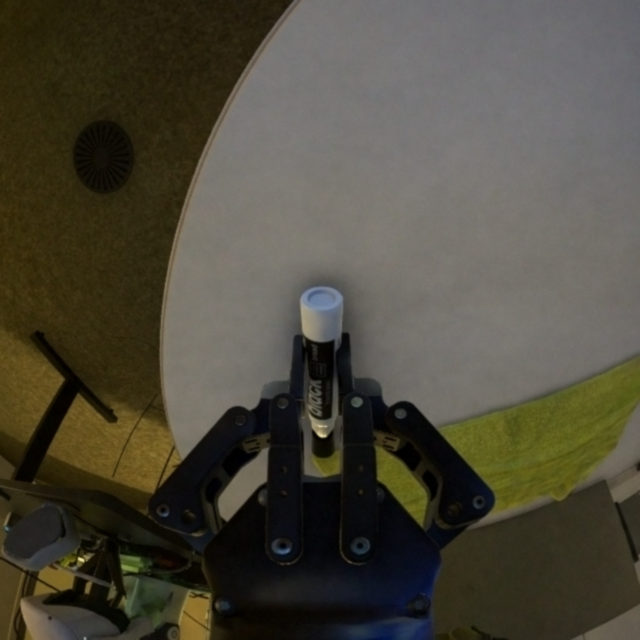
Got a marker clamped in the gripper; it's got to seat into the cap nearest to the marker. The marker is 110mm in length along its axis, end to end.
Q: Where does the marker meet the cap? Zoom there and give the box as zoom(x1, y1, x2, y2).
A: zoom(270, 370, 370, 470)
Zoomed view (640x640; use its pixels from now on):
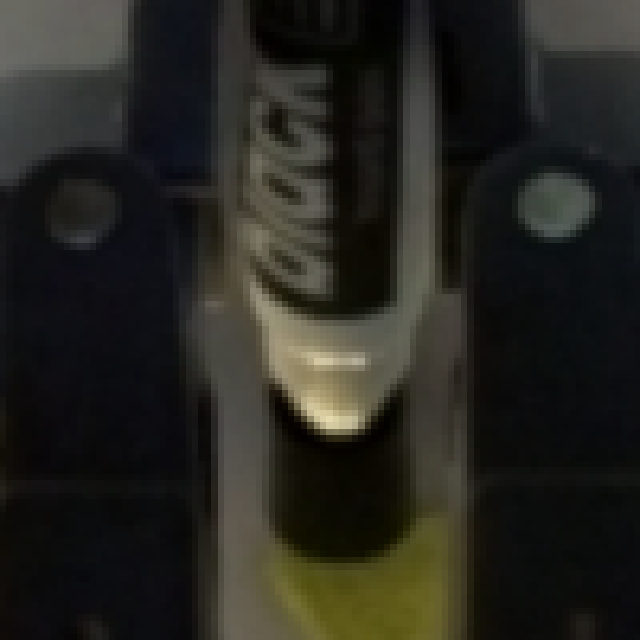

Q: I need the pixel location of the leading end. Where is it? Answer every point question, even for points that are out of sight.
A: (338, 398)

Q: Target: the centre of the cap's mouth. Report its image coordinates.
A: (337, 395)

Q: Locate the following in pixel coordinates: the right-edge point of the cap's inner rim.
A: (405, 392)

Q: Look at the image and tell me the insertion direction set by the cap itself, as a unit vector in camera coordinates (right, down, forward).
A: [0.03, 0.79, 0.61]

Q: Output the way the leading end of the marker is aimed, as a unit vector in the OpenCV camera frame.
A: [0.01, 0.77, 0.64]

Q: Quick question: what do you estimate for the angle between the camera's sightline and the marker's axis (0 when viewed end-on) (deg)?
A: 31

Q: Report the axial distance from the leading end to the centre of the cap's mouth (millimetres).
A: 5.7

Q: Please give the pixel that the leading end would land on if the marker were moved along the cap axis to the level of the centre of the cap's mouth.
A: (340, 426)

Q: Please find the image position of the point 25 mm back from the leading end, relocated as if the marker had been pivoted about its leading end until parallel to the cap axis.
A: (332, 257)

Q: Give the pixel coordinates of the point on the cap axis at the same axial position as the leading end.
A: (336, 366)

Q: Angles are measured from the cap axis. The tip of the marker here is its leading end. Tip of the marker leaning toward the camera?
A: No

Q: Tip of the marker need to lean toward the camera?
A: Yes

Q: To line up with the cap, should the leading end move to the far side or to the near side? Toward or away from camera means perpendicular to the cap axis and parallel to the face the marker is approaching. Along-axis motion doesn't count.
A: Far side

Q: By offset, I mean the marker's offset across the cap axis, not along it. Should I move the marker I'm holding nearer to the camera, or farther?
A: I should move it farther.
